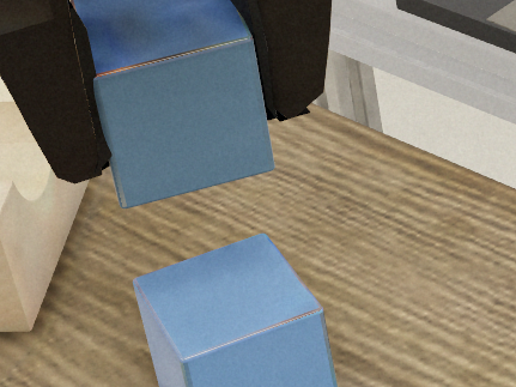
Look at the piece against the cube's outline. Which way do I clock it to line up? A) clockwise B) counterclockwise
B

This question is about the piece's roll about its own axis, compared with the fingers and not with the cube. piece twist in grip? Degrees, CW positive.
+7°

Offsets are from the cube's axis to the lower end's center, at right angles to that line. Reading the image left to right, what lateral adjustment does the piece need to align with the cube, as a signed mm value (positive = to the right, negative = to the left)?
+1.7 mm

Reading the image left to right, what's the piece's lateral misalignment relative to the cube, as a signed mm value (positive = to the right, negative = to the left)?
-1.7 mm

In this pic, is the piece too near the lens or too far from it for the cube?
Too far

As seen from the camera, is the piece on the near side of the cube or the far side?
far
